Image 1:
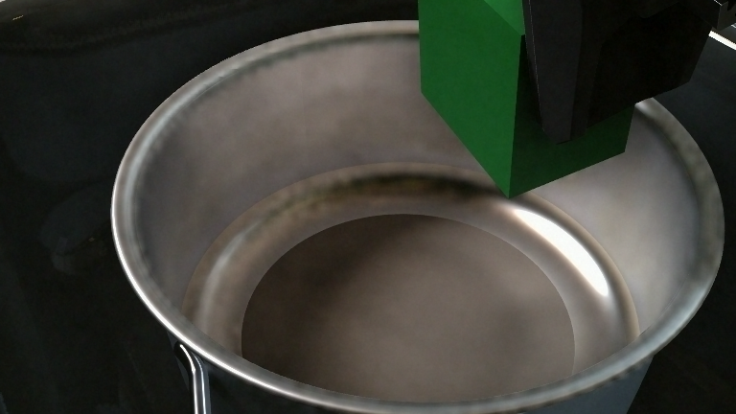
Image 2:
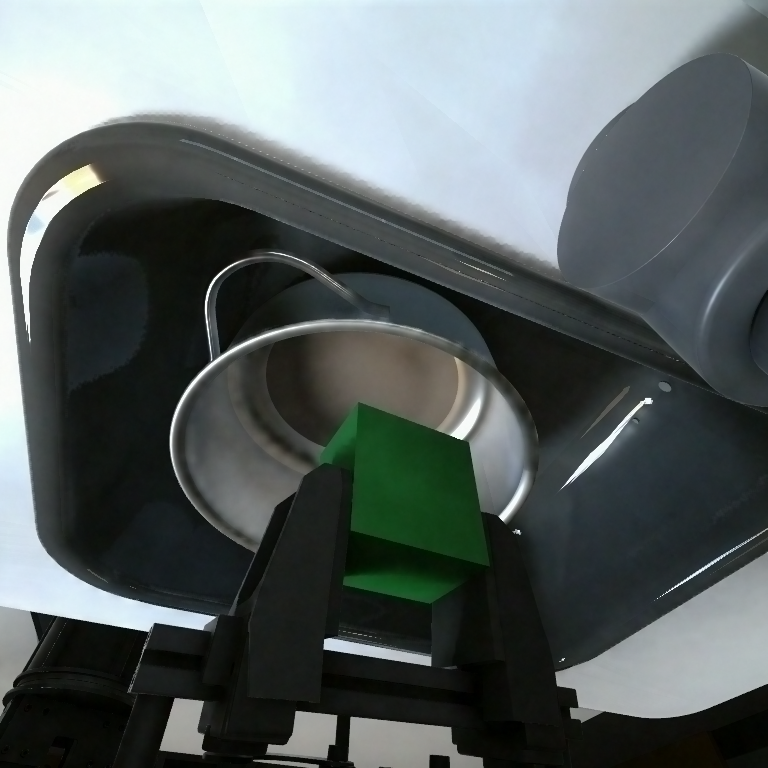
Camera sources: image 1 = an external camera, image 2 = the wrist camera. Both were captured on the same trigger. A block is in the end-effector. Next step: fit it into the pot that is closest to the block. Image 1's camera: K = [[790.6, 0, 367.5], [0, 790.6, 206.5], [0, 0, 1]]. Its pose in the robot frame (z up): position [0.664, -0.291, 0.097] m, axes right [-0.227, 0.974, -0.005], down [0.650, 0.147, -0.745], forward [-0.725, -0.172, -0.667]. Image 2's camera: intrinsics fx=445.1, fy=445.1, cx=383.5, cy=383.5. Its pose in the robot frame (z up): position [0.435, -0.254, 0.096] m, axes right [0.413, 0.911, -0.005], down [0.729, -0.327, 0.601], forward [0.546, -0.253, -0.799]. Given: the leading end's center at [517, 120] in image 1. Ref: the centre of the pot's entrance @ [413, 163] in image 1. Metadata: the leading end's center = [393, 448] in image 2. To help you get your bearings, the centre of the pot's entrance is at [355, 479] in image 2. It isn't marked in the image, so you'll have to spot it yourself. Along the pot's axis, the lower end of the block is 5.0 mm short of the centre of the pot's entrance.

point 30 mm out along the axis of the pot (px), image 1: [418, 34]
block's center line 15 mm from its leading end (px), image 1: [522, 63]
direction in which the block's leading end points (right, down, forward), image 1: [0.08, 0.67, 0.73]
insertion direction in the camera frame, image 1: [0.01, 0.75, 0.67]
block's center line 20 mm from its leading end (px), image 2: [394, 507]
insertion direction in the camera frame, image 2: [0.01, -0.60, 0.80]
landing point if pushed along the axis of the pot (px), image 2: [393, 436]
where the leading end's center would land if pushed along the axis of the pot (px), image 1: [514, 140]
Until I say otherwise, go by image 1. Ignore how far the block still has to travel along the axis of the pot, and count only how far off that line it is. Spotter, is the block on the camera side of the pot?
No
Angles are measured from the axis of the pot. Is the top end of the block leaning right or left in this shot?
Left.
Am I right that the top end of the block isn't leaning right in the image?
Yes
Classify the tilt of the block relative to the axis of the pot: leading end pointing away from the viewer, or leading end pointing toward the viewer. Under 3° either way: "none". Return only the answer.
away
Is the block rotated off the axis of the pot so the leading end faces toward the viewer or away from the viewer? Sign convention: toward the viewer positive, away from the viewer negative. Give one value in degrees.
-6
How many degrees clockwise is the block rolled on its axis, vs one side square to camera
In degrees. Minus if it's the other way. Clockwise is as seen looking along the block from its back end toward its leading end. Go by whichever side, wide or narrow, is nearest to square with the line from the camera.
-35
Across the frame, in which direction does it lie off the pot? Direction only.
right
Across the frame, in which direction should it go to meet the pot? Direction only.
left
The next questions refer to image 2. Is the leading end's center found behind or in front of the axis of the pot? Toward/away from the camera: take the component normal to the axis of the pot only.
in front
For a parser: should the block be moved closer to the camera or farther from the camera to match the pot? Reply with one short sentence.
It should be moved farther from the camera.
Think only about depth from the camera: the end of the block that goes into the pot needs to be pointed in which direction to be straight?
Away from the camera
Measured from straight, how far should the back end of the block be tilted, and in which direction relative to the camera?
7°, toward the camera
